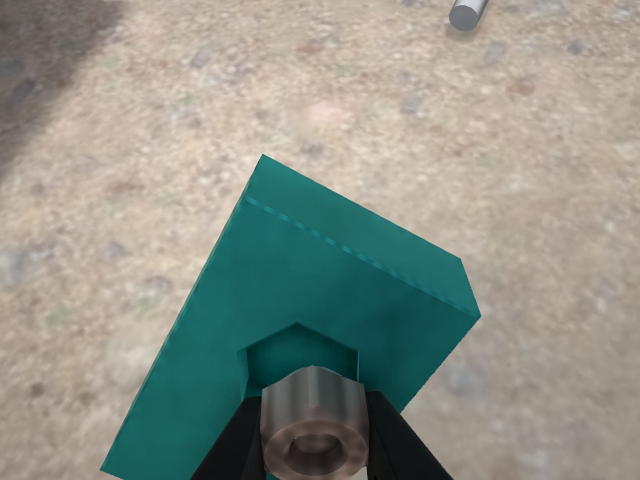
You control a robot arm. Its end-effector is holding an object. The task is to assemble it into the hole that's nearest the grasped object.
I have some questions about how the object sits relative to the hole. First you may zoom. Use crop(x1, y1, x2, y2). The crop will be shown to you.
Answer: crop(180, 190, 470, 480)
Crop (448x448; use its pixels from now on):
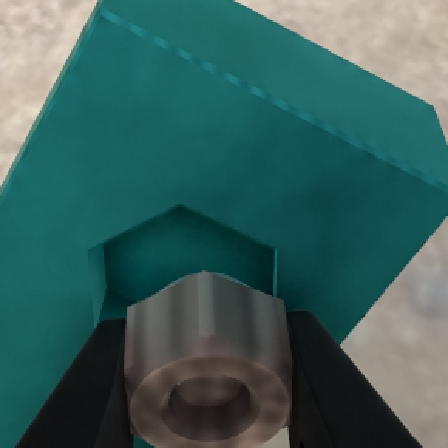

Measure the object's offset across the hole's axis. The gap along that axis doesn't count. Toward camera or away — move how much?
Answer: 2 mm toward the camera.

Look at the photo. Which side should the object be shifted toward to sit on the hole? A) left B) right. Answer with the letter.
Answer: A

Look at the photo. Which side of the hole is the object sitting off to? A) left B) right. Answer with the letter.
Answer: B

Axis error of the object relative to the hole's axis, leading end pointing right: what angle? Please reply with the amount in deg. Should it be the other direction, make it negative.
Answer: -6

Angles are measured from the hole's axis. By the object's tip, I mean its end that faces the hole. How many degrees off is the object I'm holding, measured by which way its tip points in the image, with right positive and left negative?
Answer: -6°

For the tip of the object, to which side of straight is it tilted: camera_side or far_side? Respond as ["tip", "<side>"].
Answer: ["tip", "camera_side"]
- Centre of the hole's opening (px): (183, 293)
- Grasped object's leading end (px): (205, 309)
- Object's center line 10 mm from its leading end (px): (208, 370)
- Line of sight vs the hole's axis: 41°
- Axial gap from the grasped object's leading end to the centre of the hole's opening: 1 mm
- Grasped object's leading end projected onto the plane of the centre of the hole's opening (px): (205, 305)
